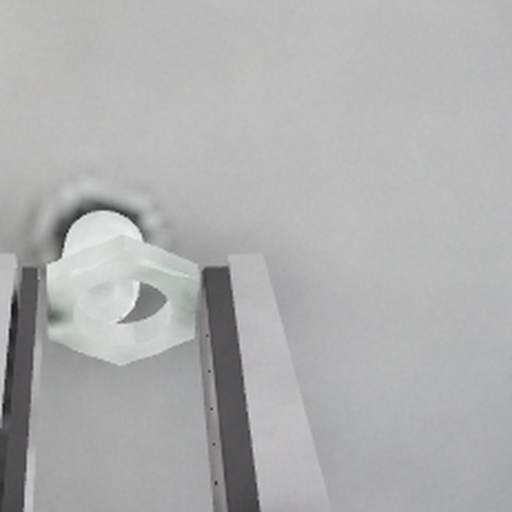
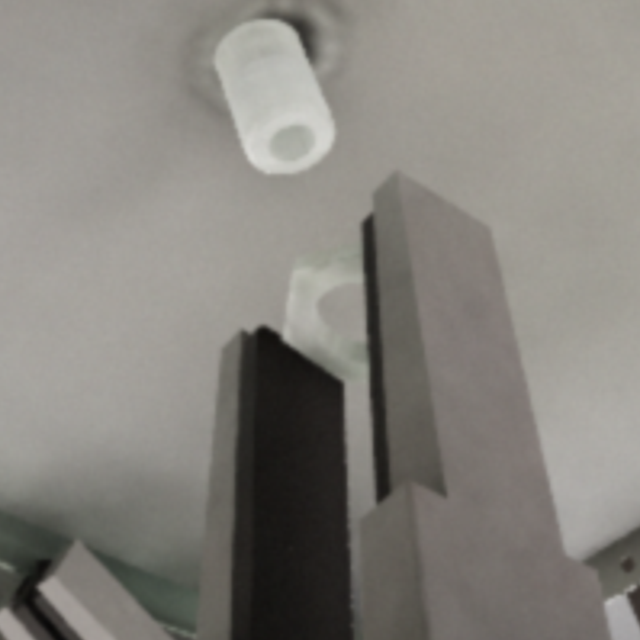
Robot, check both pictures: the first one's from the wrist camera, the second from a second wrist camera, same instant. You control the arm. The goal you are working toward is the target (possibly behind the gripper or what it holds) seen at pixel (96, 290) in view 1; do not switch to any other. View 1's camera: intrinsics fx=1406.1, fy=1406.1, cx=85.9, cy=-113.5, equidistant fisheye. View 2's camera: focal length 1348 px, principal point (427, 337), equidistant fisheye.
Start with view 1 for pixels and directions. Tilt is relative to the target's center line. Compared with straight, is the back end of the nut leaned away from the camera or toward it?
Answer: Away from the camera
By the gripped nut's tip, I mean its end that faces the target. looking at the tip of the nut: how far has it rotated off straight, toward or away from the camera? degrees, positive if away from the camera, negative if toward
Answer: -25°
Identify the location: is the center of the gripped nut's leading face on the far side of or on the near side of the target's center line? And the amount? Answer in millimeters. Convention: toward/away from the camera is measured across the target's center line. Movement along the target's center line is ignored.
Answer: Near side, 8 mm
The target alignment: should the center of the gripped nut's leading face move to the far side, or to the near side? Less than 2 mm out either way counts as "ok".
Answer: Far side
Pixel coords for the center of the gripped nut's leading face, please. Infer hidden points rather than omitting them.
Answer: (121, 291)
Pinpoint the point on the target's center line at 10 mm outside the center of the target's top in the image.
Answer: (91, 318)
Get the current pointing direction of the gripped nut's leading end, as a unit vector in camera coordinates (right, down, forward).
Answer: [0.00, -0.50, 0.87]
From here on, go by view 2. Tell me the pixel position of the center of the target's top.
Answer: (292, 143)
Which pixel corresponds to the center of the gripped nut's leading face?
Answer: (365, 303)
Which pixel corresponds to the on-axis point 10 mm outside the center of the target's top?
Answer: (314, 201)
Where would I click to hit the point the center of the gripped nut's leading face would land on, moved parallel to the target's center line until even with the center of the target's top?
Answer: (319, 185)
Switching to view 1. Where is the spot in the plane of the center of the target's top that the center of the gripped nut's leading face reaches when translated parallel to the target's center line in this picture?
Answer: (128, 237)
